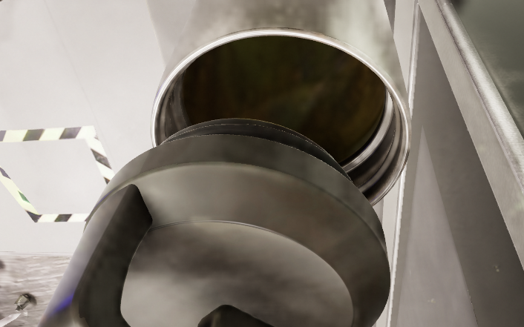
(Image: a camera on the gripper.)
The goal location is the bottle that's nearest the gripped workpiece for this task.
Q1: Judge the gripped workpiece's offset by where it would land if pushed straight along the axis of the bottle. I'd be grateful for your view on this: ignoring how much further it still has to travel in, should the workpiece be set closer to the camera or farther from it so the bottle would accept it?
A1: closer
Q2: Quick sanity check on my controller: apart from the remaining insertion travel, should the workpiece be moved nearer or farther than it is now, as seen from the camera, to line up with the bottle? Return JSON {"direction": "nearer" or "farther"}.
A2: {"direction": "nearer"}
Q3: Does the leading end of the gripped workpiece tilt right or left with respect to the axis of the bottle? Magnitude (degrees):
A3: Right, 1°
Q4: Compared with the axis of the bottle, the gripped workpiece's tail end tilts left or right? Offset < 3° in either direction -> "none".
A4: none
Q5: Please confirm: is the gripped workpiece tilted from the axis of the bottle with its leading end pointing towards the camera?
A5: No
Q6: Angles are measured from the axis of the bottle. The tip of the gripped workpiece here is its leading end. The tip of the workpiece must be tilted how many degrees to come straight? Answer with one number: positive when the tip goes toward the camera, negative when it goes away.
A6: +6°
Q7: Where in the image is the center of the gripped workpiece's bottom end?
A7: (246, 206)
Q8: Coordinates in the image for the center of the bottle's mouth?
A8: (276, 150)
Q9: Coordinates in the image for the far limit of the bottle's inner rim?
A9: (264, 228)
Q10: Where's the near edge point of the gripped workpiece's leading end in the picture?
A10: (255, 116)
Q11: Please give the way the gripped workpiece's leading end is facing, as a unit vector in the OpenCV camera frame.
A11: [0.12, -0.62, 0.77]
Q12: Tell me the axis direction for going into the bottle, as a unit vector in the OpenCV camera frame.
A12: [0.11, -0.69, 0.71]
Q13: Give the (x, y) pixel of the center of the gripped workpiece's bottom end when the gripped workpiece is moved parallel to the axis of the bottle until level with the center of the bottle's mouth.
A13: (249, 184)
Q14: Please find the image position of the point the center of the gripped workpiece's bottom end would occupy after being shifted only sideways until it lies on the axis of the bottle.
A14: (274, 172)
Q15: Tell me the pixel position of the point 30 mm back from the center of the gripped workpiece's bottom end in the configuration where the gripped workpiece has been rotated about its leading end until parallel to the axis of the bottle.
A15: (233, 295)
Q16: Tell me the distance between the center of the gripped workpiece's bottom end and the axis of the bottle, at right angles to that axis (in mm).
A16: 16 mm
